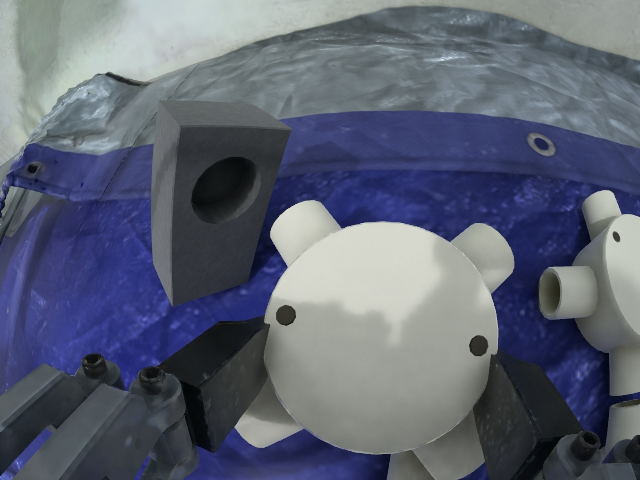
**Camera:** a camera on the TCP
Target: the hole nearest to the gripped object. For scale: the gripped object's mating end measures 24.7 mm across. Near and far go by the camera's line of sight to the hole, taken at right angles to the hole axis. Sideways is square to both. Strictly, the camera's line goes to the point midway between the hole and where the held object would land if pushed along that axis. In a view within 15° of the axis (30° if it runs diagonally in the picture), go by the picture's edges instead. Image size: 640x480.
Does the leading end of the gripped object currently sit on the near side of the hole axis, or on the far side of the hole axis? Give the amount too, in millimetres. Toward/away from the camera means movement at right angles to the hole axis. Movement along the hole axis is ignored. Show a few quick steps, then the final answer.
Leading end at [297, 222], hole at [227, 192]
Gap along the axis ≈ 18.9 mm
Pushed straight in, it lands at [271, 197]
Its miss has a component of 33.6 px to the far side
Scale that way ≈ 1.69 px/mm
Offset = 33.6 / 1.69 = 19.9 mm
=> far side, 19.9 mm
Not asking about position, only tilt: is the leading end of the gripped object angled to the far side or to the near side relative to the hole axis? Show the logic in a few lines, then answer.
If it were straight, the gripped object would be seen about 56° from end-on
It's seen about 60° from end-on
Its back end leans 60 - 56 = 4° to the far side, so its leading end points to the near side
=> near side
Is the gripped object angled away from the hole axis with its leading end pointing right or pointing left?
right
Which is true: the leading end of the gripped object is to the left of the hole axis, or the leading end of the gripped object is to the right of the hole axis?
right
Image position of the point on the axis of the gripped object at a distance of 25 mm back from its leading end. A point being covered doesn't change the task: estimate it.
[331, 271]
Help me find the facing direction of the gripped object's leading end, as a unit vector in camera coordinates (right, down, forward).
[-0.53, -0.74, 0.42]
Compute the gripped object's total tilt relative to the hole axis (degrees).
10°
